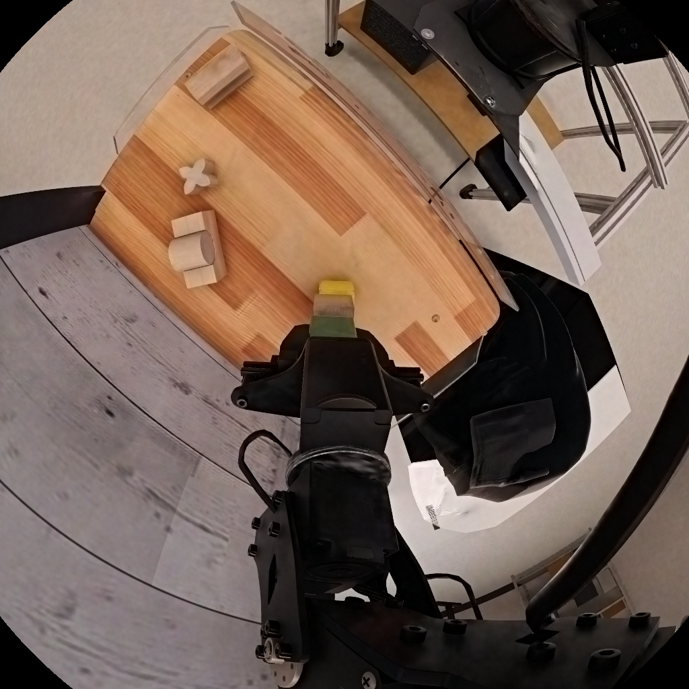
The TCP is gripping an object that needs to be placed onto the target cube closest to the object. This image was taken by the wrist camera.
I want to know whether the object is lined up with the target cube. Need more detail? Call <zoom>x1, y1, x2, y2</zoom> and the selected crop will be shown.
<zoom>270, 280, 370, 380</zoom>
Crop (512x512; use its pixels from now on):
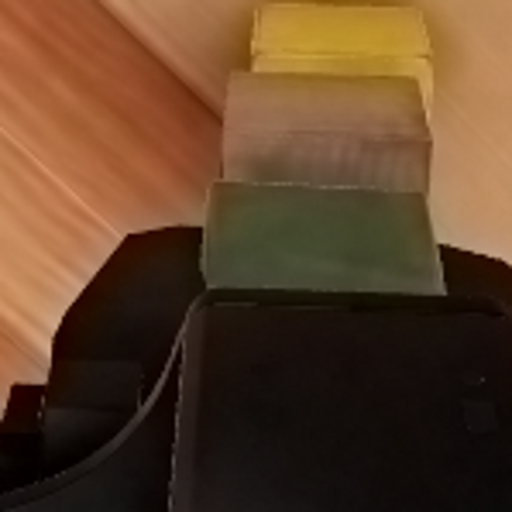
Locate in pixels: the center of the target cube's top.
(323, 231)
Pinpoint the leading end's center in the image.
(311, 279)
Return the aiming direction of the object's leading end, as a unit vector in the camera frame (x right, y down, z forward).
[-0.06, -0.53, 0.85]
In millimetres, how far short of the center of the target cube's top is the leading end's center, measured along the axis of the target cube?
16.4 mm
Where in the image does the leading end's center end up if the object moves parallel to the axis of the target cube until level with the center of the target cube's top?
(310, 231)
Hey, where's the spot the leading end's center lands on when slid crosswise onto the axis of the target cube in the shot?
(325, 279)
